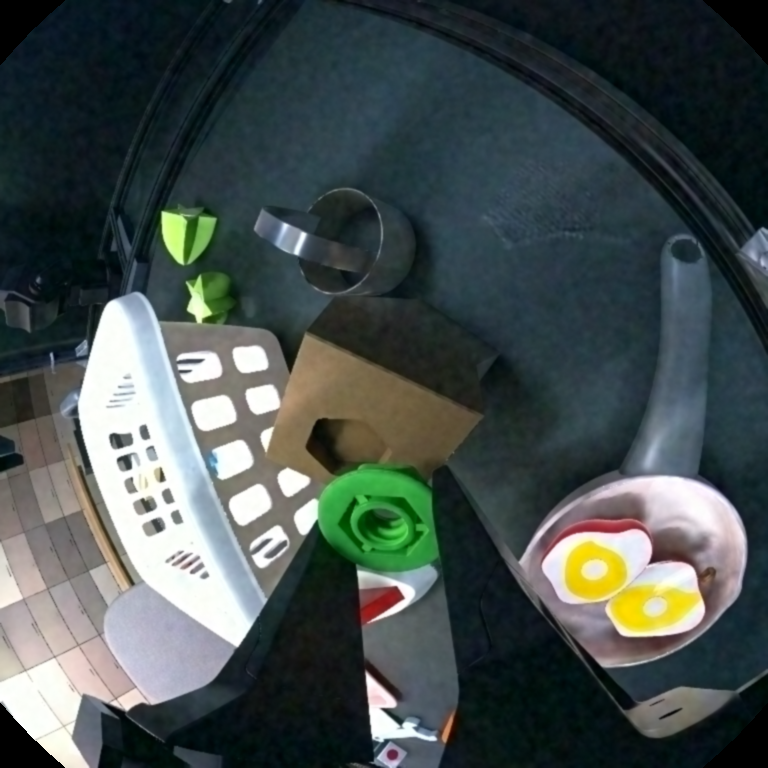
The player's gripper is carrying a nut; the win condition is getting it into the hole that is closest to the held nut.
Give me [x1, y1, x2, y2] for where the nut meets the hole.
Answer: [210, 300, 530, 620]
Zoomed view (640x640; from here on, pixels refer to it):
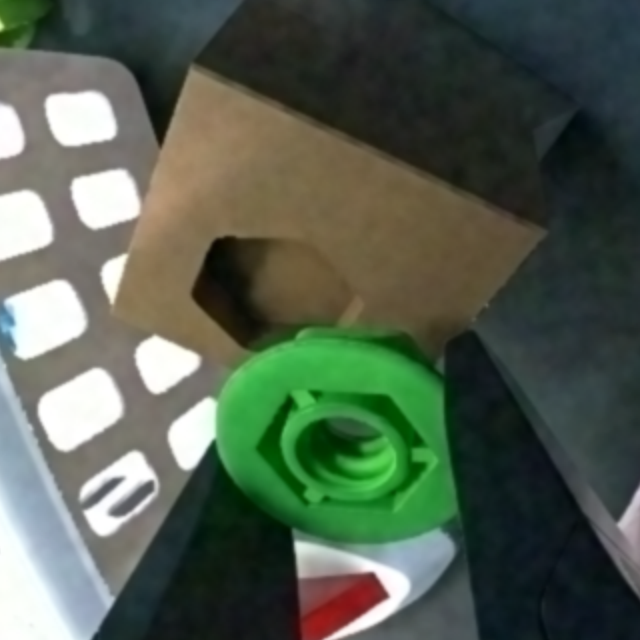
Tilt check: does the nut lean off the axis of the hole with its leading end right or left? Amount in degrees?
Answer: Right, 5°
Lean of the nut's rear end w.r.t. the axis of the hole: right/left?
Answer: Left
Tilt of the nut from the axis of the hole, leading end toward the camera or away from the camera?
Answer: Away
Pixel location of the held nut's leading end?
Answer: [360, 400]
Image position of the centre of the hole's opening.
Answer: [274, 300]
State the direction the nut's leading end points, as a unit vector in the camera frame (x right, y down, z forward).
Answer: [0.17, -0.31, 0.94]
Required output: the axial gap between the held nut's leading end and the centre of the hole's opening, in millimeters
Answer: 17 mm
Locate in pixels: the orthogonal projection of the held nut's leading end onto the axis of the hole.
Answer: [247, 382]
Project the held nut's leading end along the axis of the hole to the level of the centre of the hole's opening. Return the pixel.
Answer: [374, 314]
